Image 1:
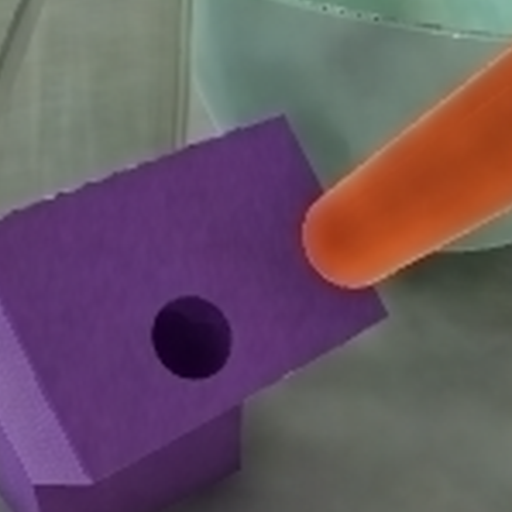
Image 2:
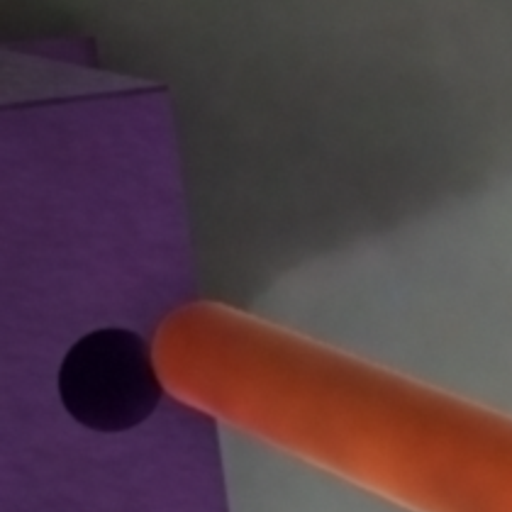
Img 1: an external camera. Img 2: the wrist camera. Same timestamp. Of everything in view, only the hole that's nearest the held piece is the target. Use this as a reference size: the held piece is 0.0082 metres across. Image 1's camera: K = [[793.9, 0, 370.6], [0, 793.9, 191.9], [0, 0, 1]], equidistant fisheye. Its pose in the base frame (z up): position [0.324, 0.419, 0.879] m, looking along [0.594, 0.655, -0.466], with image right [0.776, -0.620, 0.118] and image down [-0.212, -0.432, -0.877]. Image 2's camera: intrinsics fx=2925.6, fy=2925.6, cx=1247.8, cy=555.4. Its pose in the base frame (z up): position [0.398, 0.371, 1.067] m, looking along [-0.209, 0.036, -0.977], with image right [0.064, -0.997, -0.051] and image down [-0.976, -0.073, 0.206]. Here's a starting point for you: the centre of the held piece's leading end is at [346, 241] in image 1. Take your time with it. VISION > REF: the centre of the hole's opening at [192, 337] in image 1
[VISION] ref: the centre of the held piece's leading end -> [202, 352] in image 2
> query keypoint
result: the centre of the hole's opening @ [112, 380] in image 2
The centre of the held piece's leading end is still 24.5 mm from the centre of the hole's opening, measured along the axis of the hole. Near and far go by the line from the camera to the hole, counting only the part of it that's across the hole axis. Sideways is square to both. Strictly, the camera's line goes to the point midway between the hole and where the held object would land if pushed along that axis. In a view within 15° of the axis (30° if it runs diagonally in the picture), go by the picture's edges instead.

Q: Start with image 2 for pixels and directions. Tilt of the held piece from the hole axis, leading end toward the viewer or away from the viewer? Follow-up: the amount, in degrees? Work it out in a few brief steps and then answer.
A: If it were straight, the held piece would be seen about 23° from end-on
It's seen about 22° from end-on
Its back end leans 23 - 22 = 1° toward the viewer, so its leading end points away from the viewer
So: away, 1 degree
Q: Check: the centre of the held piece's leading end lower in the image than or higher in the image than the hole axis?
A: higher
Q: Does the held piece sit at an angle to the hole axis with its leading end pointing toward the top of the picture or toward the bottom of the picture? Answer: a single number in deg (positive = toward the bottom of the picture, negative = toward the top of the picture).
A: -1
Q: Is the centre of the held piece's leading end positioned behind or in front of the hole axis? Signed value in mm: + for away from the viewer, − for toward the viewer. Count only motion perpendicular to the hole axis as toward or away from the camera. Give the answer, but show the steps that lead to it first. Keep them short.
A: Image 2: leading end at [202, 352], hole at [112, 380]
Image 1: leading end at [346, 241], hole at [192, 337]
Let g be the gap along the axis, d the offset away from image 2's camera, and s the offset downward in image 2
s ≈ -4.8 mm
In image 2 it looks 5.1 mm out along the axis: 0.37 g + 0.93 d + 0.02 s = 5.1
In image 1 it looks 14.9 mm out along the axis: 0.36 g - 0.52 d - 0.77 s = 14.9
Solving: g = 24.9 mm, d = -4.3 mm
So: -4.3
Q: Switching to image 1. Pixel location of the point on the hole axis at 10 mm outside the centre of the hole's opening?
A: [226, 318]
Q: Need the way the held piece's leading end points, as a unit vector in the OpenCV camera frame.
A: [-0.50, 0.36, 0.79]
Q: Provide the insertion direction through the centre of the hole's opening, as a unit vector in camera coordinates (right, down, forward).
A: [-0.51, 0.34, 0.79]
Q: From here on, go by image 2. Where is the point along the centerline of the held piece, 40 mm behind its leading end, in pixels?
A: [415, 444]
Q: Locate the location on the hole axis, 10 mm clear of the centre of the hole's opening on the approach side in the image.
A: [156, 399]
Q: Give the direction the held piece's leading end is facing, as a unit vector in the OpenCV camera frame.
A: [-0.63, -0.21, 0.75]
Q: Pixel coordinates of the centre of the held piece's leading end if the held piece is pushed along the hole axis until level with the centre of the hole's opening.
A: [88, 309]
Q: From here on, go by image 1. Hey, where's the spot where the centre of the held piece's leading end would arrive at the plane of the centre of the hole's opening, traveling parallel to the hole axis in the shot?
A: [236, 305]
